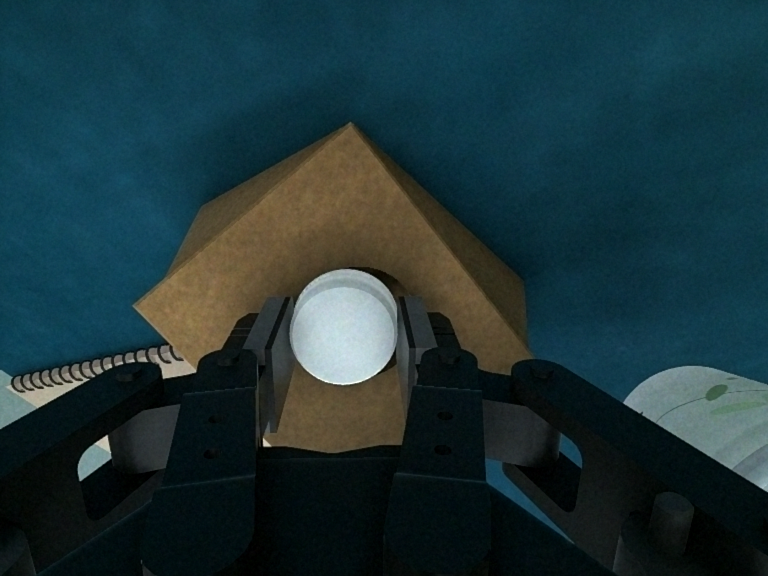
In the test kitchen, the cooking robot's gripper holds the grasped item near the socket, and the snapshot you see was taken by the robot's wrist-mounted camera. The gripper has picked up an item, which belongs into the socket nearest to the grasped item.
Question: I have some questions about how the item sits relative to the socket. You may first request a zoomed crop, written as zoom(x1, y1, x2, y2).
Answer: zoom(200, 130, 460, 390)
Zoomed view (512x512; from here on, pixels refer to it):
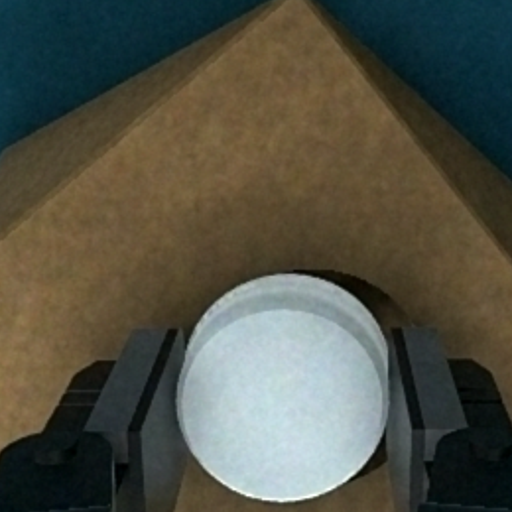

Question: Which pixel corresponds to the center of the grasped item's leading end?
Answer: (288, 371)

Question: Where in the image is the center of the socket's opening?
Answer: (312, 381)

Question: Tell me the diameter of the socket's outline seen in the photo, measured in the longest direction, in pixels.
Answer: 232 px

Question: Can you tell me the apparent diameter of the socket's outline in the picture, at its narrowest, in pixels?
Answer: 217 px

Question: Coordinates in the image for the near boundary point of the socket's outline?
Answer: (312, 267)

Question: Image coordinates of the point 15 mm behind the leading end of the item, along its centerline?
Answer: (285, 403)

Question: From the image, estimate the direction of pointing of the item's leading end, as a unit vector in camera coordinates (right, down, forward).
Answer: [-0.04, -0.25, 0.97]

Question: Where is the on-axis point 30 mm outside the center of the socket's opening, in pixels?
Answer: (316, 455)

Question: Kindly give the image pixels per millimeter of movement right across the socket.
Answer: 6.5

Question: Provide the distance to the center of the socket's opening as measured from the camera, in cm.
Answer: 16.8 cm

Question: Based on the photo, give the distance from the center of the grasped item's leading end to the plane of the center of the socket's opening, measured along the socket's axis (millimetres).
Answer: 1.5 mm

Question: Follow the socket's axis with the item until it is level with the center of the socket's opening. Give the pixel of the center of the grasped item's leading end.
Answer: (288, 368)

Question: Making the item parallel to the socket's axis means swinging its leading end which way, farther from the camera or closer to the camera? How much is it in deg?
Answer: closer, 1 degree

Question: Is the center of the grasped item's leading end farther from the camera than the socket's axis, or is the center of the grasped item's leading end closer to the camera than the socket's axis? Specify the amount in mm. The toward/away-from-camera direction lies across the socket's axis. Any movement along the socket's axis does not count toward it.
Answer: closer, 2.2 mm

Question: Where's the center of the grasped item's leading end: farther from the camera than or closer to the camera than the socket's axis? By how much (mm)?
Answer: closer, 2.2 mm
